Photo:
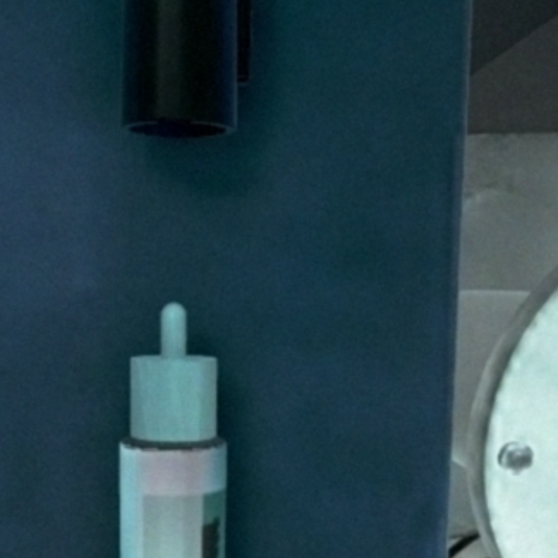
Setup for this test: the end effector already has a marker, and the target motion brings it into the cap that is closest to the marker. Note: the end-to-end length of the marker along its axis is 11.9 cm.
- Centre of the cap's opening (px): (178, 129)
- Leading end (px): (173, 302)
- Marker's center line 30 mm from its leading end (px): (173, 506)
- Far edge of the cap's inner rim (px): (178, 136)
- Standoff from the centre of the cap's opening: 23.3 mm
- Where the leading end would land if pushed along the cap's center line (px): (175, 128)
